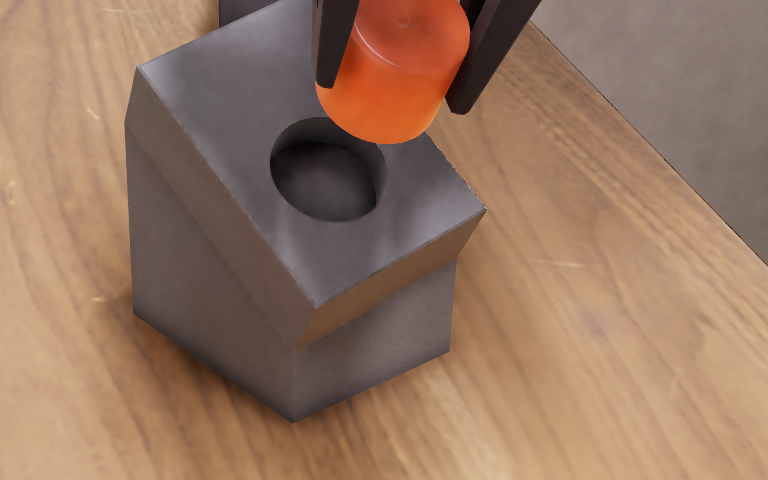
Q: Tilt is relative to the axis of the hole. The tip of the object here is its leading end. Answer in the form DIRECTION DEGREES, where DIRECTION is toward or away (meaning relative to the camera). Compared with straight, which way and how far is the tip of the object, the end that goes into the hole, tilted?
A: toward 2

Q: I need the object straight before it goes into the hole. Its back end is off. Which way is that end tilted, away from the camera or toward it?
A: Away from the camera.

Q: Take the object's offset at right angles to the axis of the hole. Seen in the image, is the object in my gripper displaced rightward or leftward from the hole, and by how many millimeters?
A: Rightward, 3 mm
